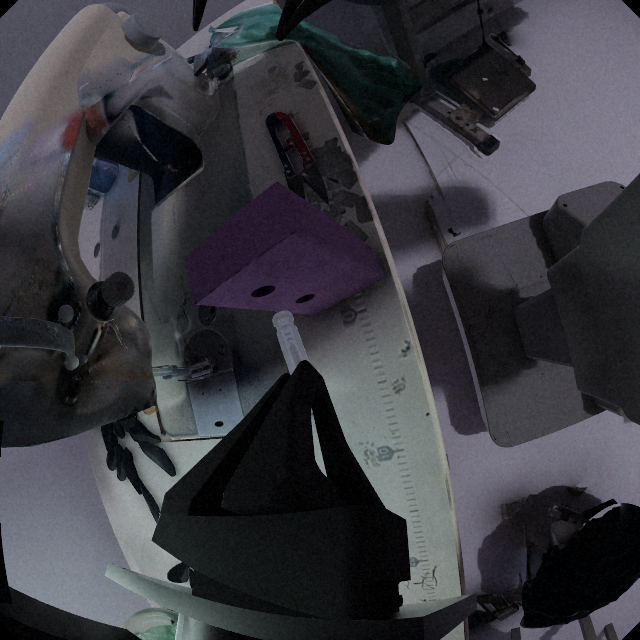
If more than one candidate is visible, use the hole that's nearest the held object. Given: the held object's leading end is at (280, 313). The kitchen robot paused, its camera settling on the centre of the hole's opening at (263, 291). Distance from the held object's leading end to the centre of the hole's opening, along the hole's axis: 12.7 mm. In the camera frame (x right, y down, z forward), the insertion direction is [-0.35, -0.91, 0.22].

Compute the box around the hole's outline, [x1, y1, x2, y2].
[251, 285, 275, 297]
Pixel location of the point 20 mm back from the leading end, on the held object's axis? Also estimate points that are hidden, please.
(294, 353)
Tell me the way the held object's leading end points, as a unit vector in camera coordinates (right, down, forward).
[-0.34, -0.91, 0.22]
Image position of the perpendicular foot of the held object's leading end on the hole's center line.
(271, 315)
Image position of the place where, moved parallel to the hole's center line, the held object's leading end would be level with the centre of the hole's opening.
(272, 289)
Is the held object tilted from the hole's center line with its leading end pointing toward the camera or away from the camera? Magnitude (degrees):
0°
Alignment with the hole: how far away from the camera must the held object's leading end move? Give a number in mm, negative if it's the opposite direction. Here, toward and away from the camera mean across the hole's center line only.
-1.7
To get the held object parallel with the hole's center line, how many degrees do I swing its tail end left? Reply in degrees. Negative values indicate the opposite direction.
0
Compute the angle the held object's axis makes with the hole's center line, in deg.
0°
